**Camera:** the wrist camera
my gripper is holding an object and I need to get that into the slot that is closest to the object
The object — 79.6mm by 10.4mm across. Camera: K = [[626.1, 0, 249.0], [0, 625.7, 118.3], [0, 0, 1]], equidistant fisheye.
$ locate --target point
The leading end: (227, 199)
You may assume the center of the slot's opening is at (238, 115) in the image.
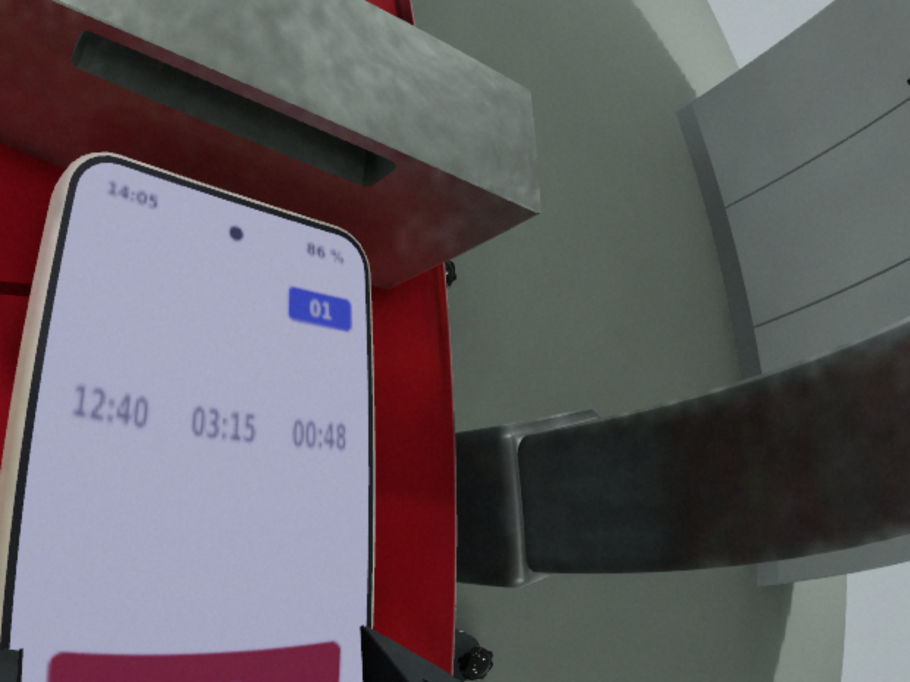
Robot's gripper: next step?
Swing the object's rear end 8° left, pivoting on its leading end. Twist it 7° counterclockwise, as seen from its rear end. Shift the object 2.3 mm left and 7.0 mm towards the camera. Then guide it straight in.
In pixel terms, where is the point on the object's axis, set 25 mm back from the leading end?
(220, 300)
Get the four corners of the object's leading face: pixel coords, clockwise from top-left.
(96, 143), (354, 229), (331, 242), (82, 162)
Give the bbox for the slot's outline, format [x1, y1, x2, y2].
[69, 27, 401, 189]
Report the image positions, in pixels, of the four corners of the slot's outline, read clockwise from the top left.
(80, 27), (401, 164), (368, 189), (69, 64)
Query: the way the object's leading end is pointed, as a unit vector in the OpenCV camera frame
[0.05, -0.81, 0.58]
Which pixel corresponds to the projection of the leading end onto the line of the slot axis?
(221, 183)
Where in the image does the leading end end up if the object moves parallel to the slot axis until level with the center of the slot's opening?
(243, 133)
